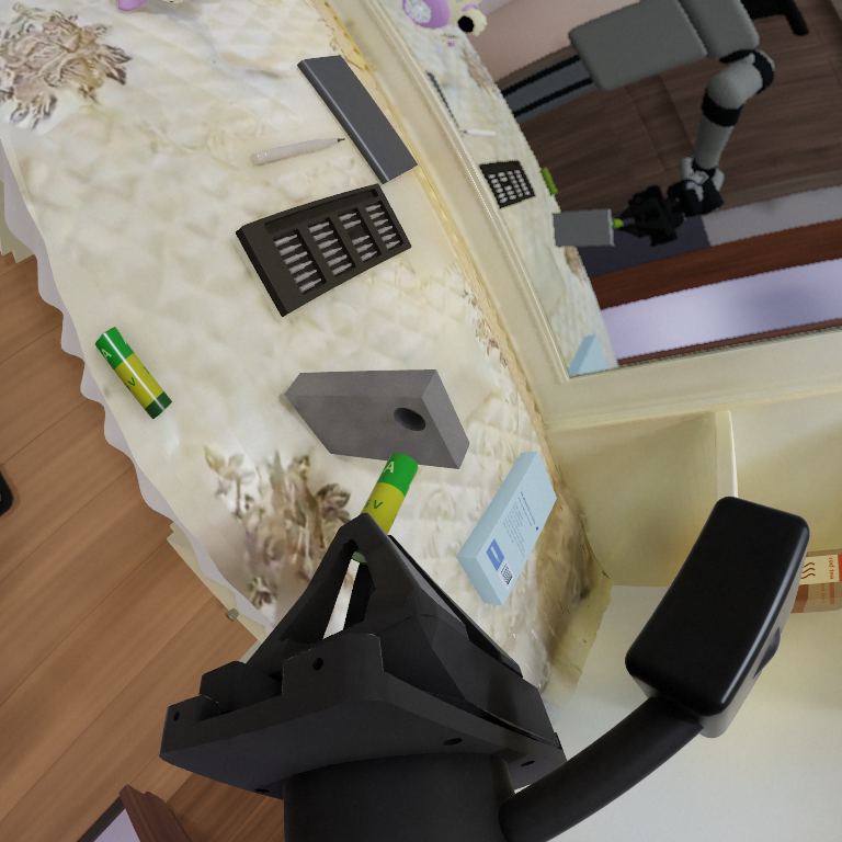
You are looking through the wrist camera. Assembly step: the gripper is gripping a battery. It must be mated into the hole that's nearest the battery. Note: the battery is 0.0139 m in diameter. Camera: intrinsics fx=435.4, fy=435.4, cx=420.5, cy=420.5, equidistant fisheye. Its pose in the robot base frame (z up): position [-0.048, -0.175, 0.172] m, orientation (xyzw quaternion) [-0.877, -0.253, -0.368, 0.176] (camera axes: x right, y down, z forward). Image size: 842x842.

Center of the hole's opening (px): (409, 419)
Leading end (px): (404, 461)
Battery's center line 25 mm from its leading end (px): (383, 505)
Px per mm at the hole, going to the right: 2.1
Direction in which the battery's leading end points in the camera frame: [0.35, -0.69, 0.64]
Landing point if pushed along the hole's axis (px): (423, 423)
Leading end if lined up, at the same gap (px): (390, 456)
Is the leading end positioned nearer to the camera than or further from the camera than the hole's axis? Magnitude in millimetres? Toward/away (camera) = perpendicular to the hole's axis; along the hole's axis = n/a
3 mm nearer
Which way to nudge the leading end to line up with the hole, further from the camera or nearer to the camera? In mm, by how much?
3 mm further
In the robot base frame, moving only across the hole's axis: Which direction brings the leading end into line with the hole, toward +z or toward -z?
-z
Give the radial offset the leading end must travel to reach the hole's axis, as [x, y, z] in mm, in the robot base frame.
[-4.0, 0.4, -6.1]
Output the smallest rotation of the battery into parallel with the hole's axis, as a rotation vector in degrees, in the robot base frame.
[5, -1, 4]
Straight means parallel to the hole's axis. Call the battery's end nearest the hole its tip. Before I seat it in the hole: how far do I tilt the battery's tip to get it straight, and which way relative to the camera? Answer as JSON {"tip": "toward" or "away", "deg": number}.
{"tip": "toward", "deg": 6.4}
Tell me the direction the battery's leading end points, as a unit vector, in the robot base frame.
[0.17, 0.98, -0.09]
